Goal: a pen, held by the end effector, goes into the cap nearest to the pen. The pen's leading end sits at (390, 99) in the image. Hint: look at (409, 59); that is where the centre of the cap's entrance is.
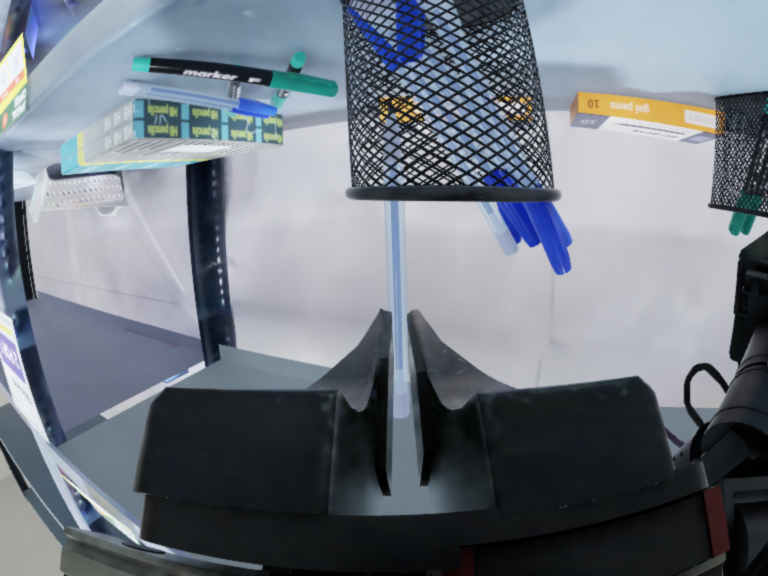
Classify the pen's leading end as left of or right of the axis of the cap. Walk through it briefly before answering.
Leading end at (390, 99), cap at (409, 59)
Gap along the axis ≈ 16.3 mm
Pushed straight in, it lands at (389, 59)
Its miss has a component of 20.1 px left
Scale that way ≈ 2.65 px/mm
Offset = 20.1 / 2.65 = 7.6 mm
=> Left

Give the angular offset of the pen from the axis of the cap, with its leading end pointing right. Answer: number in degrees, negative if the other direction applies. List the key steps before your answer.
Leading end at (390, 99)
50 mm back along its center line: (395, 230)
If it were straight, that would be at (393, 229)
The difference has a component of 2.0 px right
At about 2.66 px/mm, that's 2.0 / 2.66 = 0.8 mm
Its back end leans asin(0.8 / 50) = 1° that way, so its leading end points left
=> -1

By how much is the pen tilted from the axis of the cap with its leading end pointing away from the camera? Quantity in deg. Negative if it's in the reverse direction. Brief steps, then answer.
If it were straight, the pen would be seen about 77° from end-on
It's seen about 74° from end-on
Its back end leans 77 - 74 = 3° closer to the camera, so its leading end points farther from the camera
=> +3
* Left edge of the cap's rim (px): (399, 59)
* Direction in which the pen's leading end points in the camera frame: [-0.04, -0.98, -0.21]
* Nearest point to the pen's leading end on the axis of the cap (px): (410, 99)
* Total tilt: 3°
